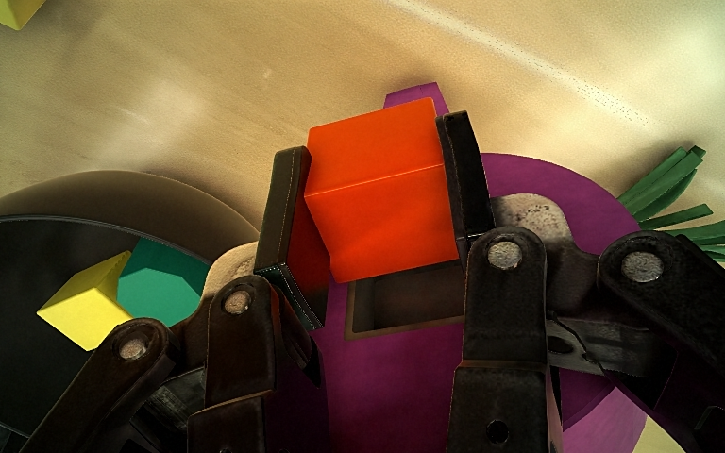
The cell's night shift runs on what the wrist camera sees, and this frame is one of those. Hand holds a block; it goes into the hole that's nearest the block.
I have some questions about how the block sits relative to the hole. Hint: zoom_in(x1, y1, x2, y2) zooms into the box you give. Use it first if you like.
zoom_in(250, 130, 560, 440)
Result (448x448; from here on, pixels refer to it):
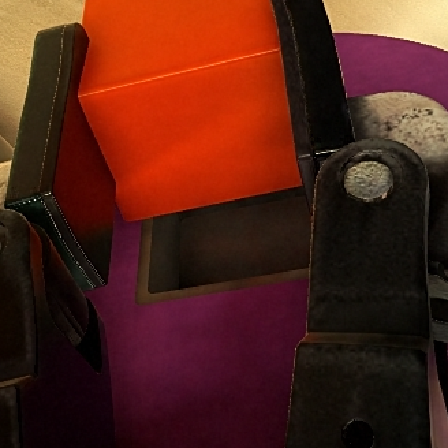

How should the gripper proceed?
Turn the block 3° clockwise, as seen from its rear end. Move the block 2.1 mm to the right and 10.0 mm nearer to the camera. Then push it straight in.

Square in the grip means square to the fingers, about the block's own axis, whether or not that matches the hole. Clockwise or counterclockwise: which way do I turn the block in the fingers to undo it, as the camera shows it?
clockwise

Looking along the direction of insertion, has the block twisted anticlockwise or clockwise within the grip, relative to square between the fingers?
anticlockwise
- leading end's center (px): (213, 146)
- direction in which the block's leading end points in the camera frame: [0.28, 0.75, 0.60]
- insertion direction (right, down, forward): [0.30, 0.75, 0.60]
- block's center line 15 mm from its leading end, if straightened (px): (190, 80)
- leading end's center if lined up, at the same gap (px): (236, 176)
